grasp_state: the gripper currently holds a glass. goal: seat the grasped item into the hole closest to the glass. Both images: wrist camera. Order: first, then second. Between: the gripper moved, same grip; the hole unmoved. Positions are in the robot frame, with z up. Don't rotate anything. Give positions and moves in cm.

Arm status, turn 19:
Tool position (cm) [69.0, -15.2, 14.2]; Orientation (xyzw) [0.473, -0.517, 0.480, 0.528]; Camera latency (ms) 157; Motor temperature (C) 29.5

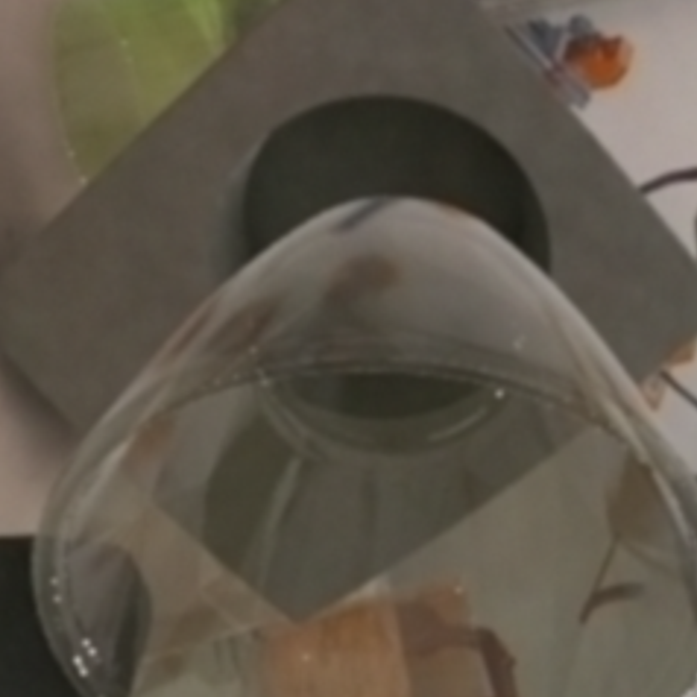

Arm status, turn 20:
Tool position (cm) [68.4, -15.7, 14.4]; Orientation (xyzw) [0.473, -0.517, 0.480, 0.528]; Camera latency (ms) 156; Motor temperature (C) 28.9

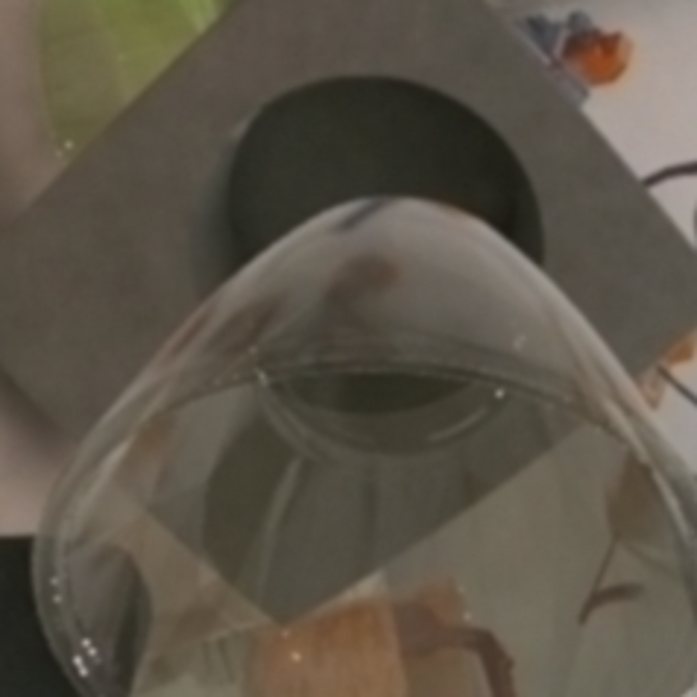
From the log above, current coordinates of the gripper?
[68.4, -15.7, 14.4]

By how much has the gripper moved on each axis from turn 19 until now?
[-0.6, -0.5, 0.2]
